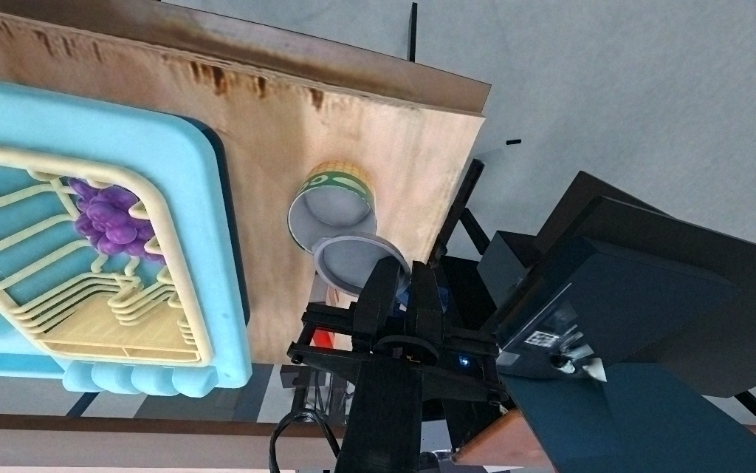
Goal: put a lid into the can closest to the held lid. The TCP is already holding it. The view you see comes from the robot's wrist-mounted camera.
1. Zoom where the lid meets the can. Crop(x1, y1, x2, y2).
crop(250, 120, 490, 360)
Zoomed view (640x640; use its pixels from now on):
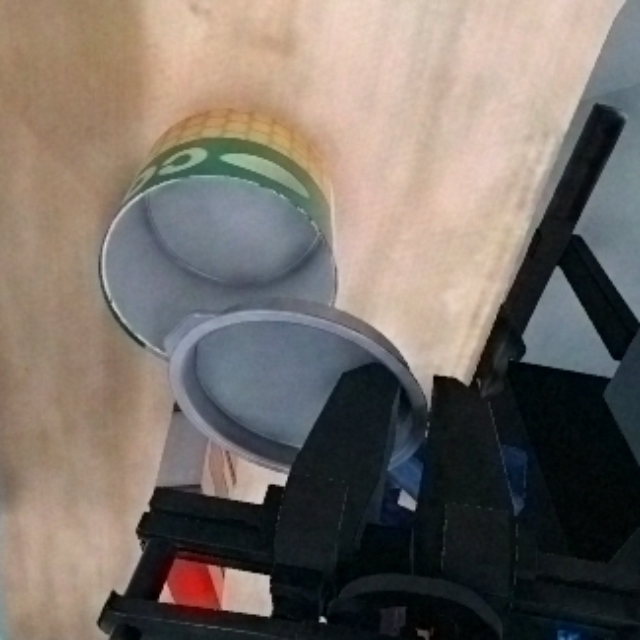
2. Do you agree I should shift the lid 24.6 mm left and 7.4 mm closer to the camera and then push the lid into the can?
No. Swing the lid's rear end 10.8° right and 12.2° closer to the camera, pivoting on its leading end. Then make that move, and push it straight in.
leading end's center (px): [304, 379]
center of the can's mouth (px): [220, 282]
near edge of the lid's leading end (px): [314, 300]
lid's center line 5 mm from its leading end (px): [299, 395]
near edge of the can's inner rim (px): [227, 177]
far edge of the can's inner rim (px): [215, 368]
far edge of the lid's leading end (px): [296, 441]
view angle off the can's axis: 33.5°
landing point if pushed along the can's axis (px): [305, 313]
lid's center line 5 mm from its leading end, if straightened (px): [304, 392]
